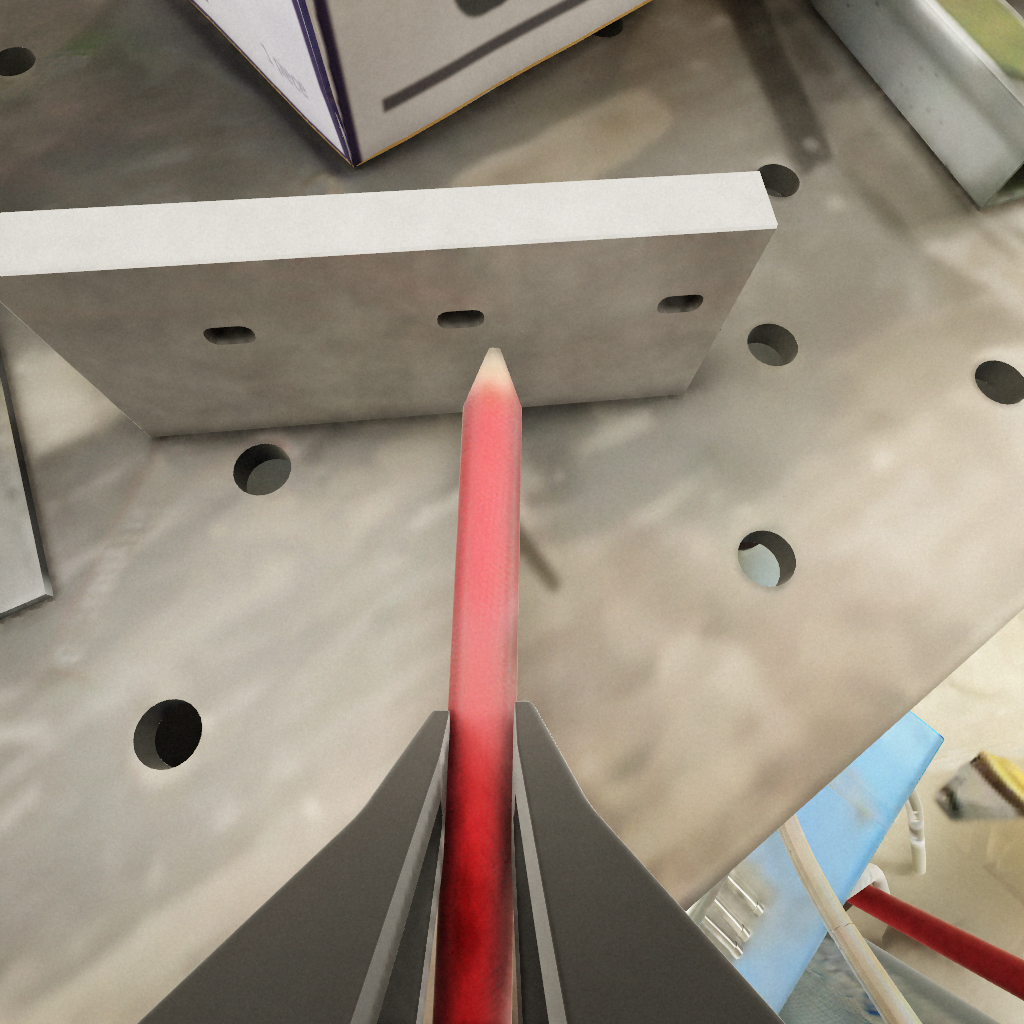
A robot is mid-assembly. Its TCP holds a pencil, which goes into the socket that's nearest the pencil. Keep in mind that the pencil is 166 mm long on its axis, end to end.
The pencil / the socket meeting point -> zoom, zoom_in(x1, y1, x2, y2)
zoom_in(360, 240, 630, 510)
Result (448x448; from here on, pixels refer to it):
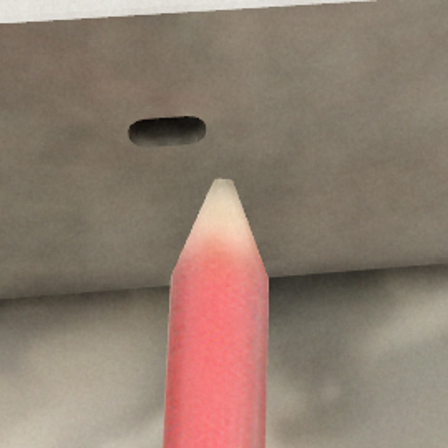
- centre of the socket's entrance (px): (167, 132)
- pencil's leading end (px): (223, 181)
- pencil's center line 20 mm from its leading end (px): (218, 315)
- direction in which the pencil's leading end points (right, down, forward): [0.02, -0.95, 0.31]
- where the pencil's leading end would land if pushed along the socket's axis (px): (217, 131)
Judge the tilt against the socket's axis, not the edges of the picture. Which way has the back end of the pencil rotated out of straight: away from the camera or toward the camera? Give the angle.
Away from the camera, 2°
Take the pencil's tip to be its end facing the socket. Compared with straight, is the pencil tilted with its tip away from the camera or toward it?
It's tilted with its tip toward the camera.
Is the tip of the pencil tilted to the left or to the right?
The tip is tilted to the right.
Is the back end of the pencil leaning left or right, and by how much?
Left, 8°
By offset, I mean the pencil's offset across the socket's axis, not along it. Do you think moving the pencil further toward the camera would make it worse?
No
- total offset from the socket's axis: 6.9 mm
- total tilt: 8°
